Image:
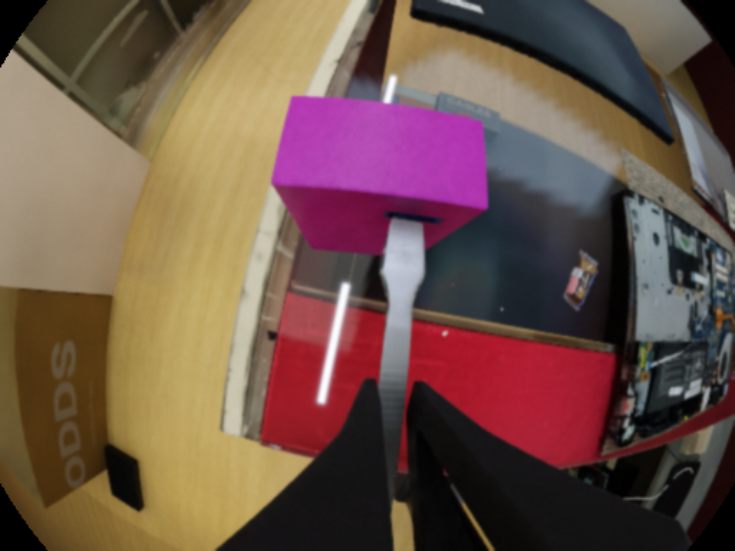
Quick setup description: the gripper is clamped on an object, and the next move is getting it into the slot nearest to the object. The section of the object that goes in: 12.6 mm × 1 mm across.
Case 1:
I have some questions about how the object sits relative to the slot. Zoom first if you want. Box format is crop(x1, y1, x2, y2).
crop(320, 150, 530, 360)
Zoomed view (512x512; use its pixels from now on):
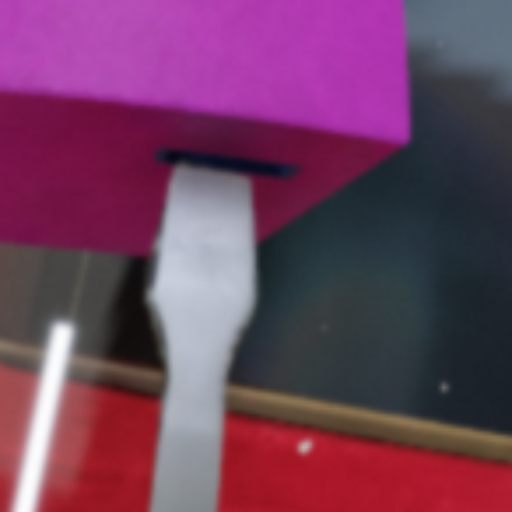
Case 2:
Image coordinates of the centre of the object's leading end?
[212, 164]
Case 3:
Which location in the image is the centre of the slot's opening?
[227, 163]
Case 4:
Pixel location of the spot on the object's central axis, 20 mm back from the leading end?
[201, 320]
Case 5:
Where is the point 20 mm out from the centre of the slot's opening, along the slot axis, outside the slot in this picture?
[218, 308]
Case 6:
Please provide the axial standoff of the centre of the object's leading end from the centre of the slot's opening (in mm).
2.3
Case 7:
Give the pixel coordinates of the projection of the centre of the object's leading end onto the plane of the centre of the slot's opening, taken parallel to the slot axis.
[213, 147]
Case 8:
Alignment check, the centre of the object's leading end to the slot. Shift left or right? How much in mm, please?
2.0 mm right
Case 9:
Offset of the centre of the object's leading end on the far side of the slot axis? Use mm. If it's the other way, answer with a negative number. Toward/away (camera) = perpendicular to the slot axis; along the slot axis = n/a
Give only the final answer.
-6.5
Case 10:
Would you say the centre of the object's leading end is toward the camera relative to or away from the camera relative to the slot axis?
toward
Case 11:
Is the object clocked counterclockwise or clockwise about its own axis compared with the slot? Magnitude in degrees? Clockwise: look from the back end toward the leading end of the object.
2° counterclockwise
